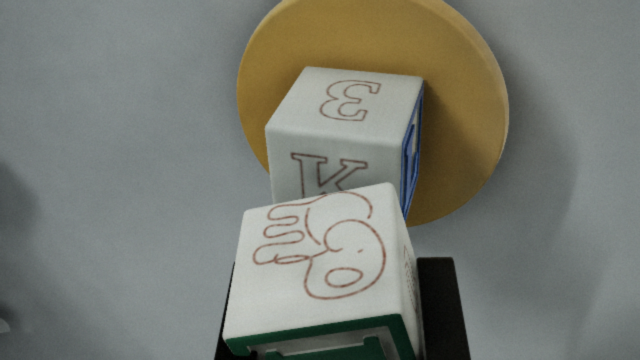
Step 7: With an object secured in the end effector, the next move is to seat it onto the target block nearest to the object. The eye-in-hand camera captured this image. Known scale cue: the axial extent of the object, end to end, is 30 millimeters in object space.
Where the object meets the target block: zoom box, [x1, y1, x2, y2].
[140, 0, 500, 360]
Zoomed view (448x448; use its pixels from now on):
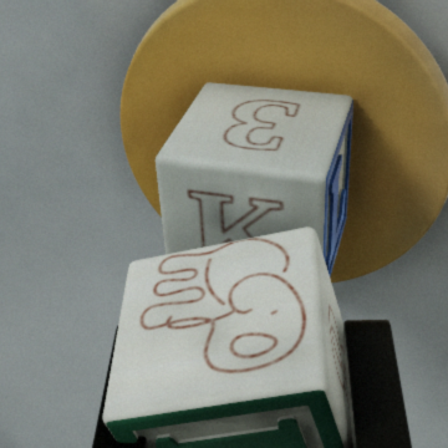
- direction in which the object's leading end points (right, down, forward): [0.03, -0.66, 0.75]
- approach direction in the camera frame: [0.28, -0.58, 0.77]
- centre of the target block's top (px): [239, 238]

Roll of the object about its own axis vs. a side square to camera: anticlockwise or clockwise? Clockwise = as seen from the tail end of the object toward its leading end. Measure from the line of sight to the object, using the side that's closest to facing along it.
anticlockwise
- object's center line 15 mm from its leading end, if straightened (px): [218, 369]
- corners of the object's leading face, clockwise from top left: [127, 258], [314, 221], [351, 347], [187, 373]

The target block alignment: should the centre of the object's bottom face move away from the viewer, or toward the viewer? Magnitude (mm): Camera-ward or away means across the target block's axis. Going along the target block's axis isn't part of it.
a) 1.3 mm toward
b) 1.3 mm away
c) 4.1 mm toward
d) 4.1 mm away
a

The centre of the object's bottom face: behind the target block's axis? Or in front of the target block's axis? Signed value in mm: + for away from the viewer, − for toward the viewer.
1.3
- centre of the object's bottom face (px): [244, 304]
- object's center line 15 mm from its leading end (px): [243, 377]
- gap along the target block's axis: 13.7 mm
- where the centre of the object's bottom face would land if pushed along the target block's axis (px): [264, 254]

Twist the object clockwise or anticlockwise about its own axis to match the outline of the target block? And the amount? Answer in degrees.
13° clockwise

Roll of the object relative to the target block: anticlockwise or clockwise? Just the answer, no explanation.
anticlockwise
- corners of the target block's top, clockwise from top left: [151, 156], [326, 177], [321, 314], [166, 289]
